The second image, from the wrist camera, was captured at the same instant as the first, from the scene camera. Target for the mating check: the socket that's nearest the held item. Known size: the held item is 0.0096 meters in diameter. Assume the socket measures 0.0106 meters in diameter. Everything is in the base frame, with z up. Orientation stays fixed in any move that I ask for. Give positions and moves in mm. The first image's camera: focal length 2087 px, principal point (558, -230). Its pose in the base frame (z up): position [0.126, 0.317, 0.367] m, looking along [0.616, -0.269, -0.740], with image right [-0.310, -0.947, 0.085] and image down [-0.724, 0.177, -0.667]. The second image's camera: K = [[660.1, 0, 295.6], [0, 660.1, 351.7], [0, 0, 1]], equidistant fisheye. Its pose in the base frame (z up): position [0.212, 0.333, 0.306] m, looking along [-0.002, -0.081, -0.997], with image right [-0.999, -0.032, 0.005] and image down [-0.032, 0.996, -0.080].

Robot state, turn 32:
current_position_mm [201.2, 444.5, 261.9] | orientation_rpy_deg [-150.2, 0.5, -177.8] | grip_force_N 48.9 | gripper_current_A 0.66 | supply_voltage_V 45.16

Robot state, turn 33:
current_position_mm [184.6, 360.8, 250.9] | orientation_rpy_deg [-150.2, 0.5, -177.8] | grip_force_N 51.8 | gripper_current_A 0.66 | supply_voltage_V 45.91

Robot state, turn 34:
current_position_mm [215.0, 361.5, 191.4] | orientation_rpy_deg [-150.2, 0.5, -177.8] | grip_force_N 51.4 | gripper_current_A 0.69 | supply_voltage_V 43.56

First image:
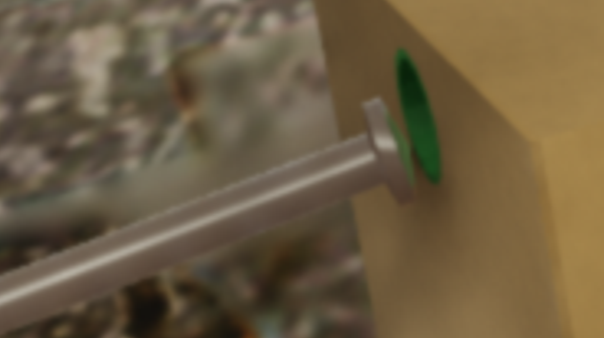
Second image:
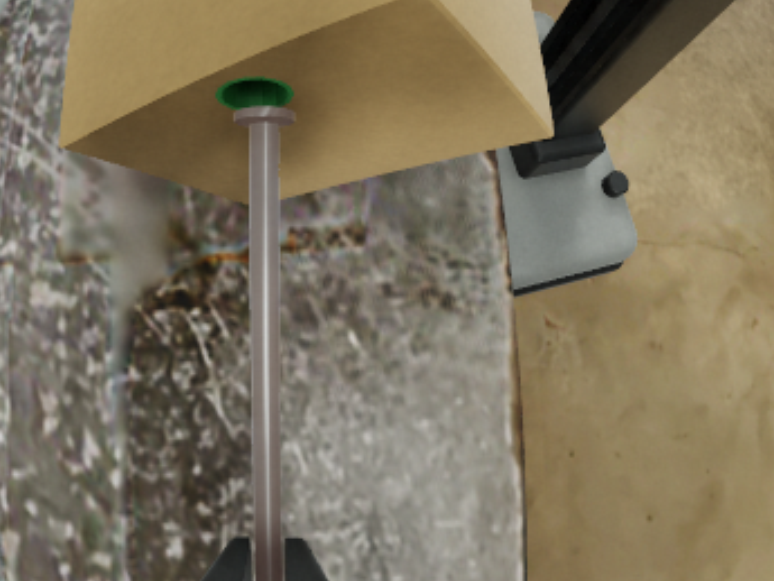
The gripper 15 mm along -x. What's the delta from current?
[-15.0, 0.0, 0.0]
